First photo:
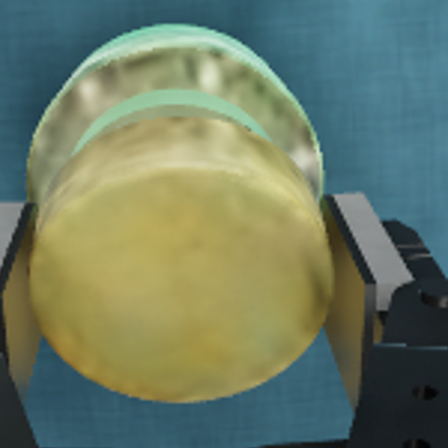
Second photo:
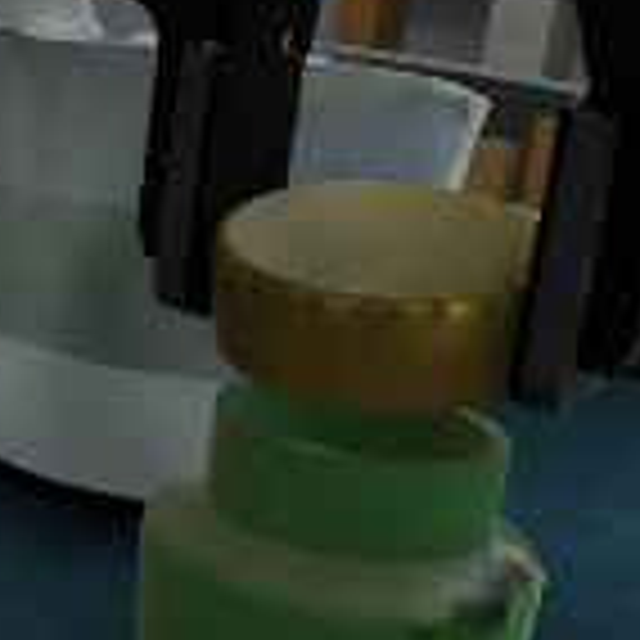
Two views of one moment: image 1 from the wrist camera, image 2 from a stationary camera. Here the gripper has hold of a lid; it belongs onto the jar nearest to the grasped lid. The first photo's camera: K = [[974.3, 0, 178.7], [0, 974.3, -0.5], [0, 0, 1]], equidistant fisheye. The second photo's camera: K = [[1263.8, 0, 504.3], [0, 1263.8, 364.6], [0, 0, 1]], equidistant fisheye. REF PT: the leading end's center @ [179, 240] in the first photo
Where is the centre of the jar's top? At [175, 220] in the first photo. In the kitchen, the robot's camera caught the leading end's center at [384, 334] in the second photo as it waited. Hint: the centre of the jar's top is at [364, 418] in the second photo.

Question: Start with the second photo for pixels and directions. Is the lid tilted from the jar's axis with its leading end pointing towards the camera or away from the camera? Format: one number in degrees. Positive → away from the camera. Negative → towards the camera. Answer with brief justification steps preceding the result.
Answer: If it were straight, the lid would be seen about 79° from end-on
It's seen about 66° from end-on
Its tail end leans 79 - 66 = 13° towards the camera, so its leading end points away from the camera
Answer: 13
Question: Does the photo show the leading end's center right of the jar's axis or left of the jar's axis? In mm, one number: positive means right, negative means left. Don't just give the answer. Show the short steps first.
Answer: Leading end at [384, 334], jar at [364, 418]
Gap along the axis ≈ 12.1 mm
Pushed straight on, it lands at [370, 418]
Its miss has a component of 5.8 px right
Scale that way ≈ 7.14 px/mm
Offset = 5.8 / 7.14 = 0.8 mm
Answer: 0.8
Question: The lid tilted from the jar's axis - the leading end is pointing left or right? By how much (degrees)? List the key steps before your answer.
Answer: Leading end at [384, 334]
10 mm back along its center line: [388, 267]
If it were straight, that would be at [396, 263]
The difference has a component of 7.3 px left
At about 7.36 px/mm, that's 7.3 / 7.36 = 1.0 mm
Its tail end leans asin(1.0 / 10) = 6° that way, so its leading end points right
Answer: right, 6 deg
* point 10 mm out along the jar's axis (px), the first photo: [176, 240]
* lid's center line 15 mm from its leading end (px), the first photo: [181, 297]
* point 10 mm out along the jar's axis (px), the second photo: [376, 348]
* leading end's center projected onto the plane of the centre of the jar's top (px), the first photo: [178, 216]
